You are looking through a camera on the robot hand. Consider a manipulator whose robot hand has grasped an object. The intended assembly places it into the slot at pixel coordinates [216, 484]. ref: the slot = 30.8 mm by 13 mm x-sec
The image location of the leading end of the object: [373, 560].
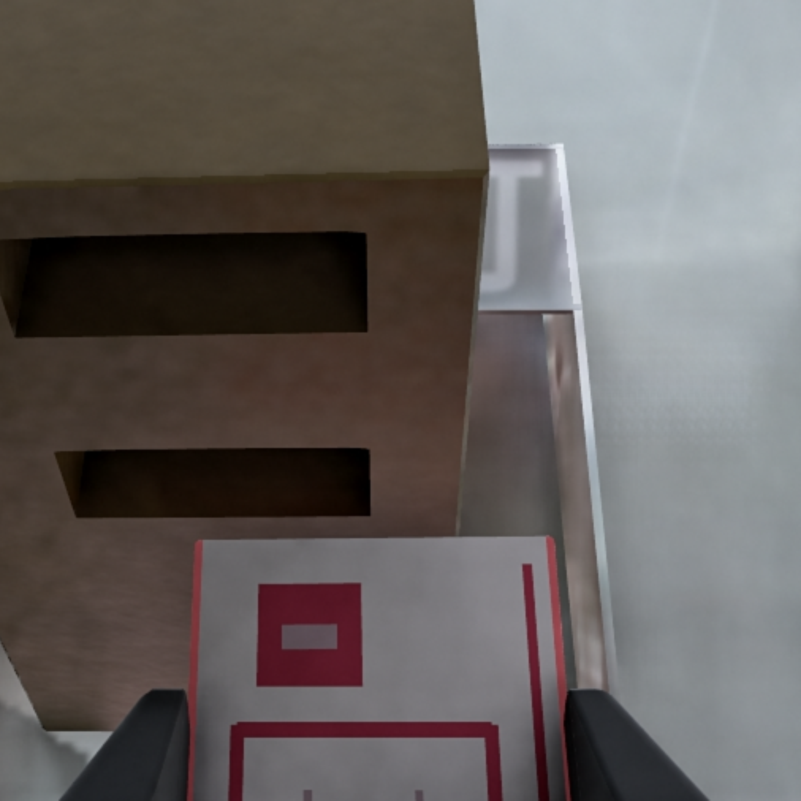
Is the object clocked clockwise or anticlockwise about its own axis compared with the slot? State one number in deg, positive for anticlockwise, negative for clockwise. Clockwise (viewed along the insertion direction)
1
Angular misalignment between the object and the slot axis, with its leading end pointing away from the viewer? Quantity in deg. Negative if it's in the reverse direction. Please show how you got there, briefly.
If it were straight, the object would be seen about 61° from end-on
It's seen about 71° from end-on
Its tail end leans 71 - 61 = 10° away from the viewer, so its leading end points toward the viewer
=> -10
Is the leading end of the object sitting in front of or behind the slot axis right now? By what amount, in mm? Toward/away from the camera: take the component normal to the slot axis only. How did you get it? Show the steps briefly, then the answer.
Leading end at [373, 560], slot at [216, 484]
Gap along the axis ≈ 14.2 mm
Pushed straight in, it lands at [371, 425]
Its miss has a component of 62.7 px toward the viewer
Scale that way ≈ 5.65 px/mm
Offset = 62.7 / 5.65 = 11.1 mm
=> In front, 11.1 mm
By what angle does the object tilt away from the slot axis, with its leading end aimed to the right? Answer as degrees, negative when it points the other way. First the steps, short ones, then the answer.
Leading end at [373, 560]
10 mm back along its center line: [375, 673]
If it were straight, that would be at [375, 666]
The difference has a component of 1.7 px to the right
At about 11.97 px/mm, that's 1.7 / 11.97 = 0.1 mm
Its tail end leans asin(0.1 / 10) = 1° that way, so its leading end points to the left
=> -1
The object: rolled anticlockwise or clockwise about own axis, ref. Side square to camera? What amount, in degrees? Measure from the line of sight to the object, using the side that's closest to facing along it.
0 degrees
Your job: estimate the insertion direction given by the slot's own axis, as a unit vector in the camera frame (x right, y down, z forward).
[0.03, -0.79, 0.61]
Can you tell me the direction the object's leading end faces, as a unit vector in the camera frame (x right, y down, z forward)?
[0.02, -0.89, 0.46]
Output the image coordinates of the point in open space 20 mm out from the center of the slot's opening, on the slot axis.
[204, 670]
